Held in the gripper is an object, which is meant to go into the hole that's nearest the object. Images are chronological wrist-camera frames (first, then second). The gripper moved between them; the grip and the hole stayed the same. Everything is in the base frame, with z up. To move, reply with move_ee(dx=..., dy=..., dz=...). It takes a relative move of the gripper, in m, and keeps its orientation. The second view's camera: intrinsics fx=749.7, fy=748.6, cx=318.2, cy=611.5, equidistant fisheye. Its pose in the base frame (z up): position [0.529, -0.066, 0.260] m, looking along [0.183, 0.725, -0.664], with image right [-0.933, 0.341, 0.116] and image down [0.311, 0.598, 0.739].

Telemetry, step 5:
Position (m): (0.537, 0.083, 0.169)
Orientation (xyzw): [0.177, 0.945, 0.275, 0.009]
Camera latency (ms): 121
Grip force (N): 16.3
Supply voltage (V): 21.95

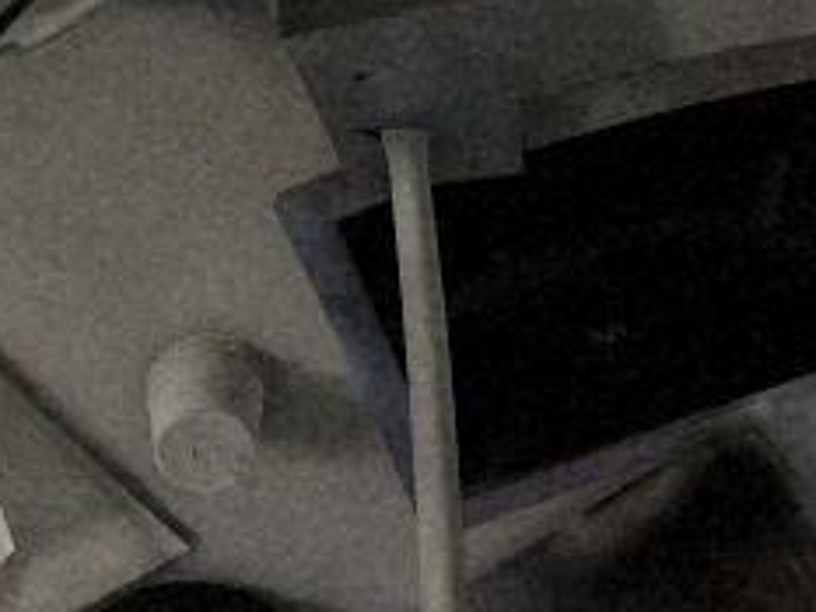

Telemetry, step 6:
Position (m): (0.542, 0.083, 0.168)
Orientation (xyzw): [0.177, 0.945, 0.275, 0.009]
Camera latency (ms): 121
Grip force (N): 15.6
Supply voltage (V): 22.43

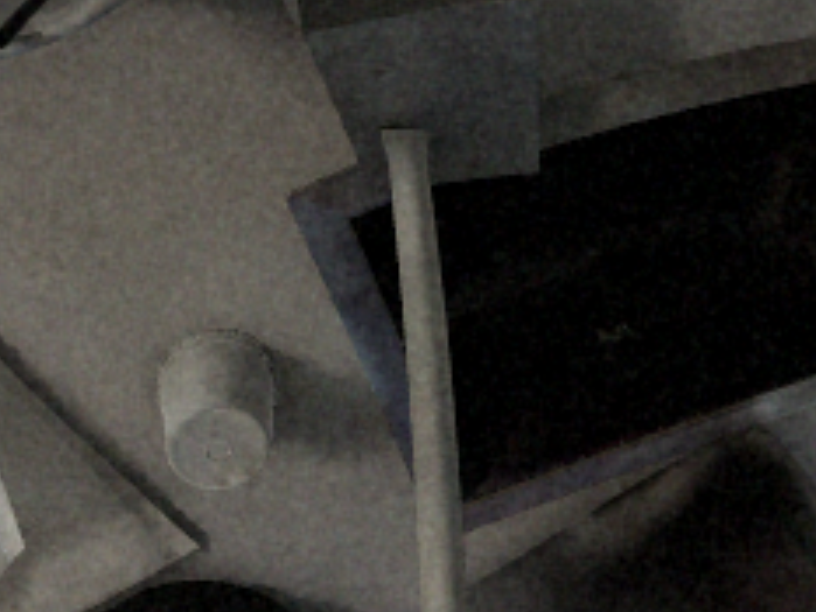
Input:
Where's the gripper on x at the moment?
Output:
0.542 m

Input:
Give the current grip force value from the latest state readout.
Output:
15.6 N

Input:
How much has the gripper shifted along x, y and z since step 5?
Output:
(0.005, 0.000, -0.001)
